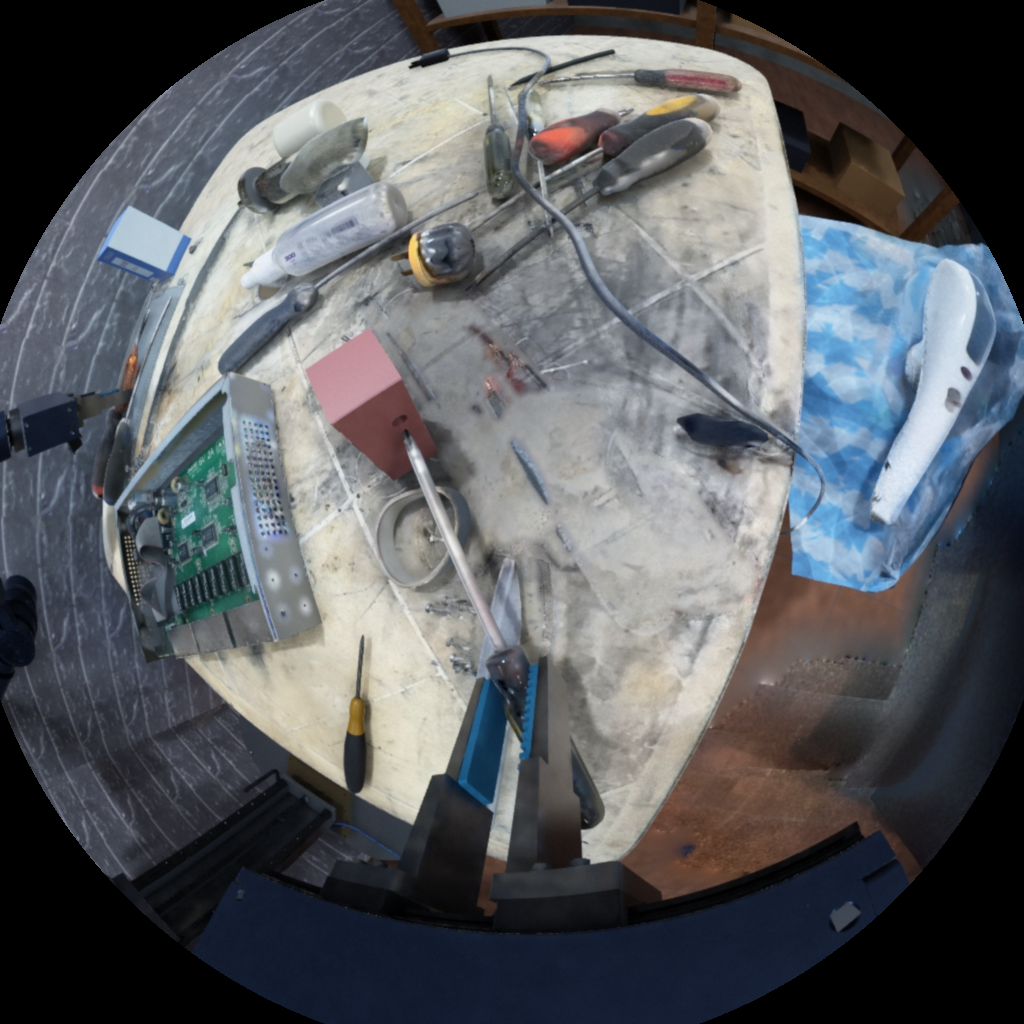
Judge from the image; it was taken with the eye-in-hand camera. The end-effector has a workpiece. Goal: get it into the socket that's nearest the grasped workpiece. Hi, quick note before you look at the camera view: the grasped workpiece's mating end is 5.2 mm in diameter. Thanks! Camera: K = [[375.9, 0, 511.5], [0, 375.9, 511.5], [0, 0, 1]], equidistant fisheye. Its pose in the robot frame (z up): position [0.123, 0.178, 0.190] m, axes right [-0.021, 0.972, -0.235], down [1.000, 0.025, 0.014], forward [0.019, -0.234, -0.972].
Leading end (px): (404, 429)
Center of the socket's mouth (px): (399, 420)
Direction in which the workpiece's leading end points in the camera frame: [-0.42, -0.89, 0.16]
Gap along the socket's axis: 1.1 mm
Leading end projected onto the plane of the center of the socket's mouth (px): (403, 427)
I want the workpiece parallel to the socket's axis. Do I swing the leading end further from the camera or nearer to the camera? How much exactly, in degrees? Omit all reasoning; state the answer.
Nearer, 1°
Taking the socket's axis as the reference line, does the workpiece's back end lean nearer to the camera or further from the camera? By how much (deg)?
Nearer, 1°
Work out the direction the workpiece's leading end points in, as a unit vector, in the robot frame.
[-0.88, -0.47, -0.07]
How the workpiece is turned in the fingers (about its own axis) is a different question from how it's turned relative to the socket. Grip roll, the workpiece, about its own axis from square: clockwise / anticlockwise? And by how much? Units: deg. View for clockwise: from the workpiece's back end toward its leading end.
Hard to tell from this view: probably between 33° clockwise and 6° anticlockwise. A closer look or another angle would help.
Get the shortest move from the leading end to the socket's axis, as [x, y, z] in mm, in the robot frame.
[-1.4, 1.9, 7.0]
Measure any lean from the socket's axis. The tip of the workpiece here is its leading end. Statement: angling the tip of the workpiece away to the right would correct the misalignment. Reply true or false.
false
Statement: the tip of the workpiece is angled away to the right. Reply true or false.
true
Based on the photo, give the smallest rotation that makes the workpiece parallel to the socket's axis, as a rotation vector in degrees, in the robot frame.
[-3, 3, 8]
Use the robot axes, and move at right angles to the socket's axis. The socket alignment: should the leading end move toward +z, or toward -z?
+z
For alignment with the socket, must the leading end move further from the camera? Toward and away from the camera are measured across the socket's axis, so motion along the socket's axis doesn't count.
No
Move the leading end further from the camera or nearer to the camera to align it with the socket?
Nearer
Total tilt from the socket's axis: 9°
